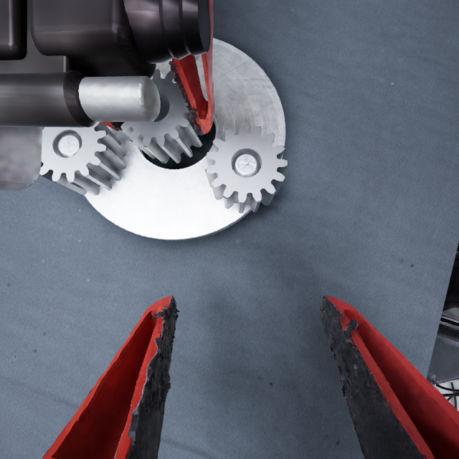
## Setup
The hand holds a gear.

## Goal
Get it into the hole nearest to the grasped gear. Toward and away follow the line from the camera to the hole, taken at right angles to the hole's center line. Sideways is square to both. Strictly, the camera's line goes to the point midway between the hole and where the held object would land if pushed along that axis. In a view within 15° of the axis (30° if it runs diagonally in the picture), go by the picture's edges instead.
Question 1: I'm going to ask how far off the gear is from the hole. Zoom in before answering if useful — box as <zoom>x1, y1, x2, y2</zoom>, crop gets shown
<zoom>70, 40, 220, 190</zoom>
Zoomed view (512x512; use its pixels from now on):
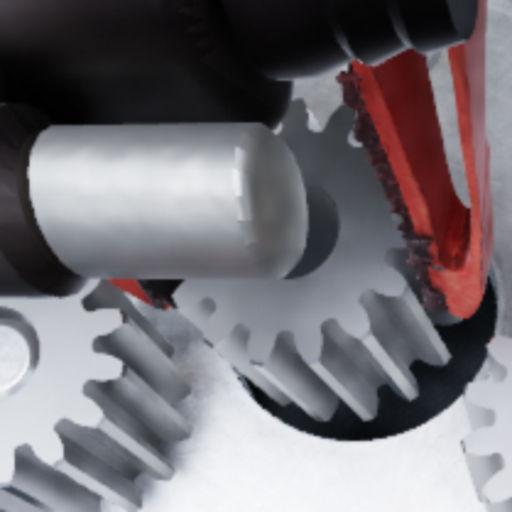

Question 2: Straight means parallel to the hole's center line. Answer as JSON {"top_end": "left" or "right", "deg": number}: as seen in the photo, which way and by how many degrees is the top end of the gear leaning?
{"top_end": "left", "deg": 7.4}

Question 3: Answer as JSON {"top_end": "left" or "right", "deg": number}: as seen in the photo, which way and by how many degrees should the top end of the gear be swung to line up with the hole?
{"top_end": "right", "deg": 7.4}

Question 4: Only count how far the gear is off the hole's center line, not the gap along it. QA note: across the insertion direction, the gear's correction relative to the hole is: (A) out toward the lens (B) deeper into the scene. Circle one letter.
B

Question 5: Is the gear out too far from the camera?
No

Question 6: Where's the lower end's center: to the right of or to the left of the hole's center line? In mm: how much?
left, 1.5 mm

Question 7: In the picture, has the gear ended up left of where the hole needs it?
Yes
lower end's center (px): (350, 307)
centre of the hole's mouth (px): (359, 307)
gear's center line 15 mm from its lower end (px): (317, 265)
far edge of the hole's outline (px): (306, 192)
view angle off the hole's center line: 30.8°
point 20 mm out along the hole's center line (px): (331, 244)
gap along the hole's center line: 4.0 mm
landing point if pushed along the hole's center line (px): (355, 319)
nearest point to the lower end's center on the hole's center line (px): (354, 296)
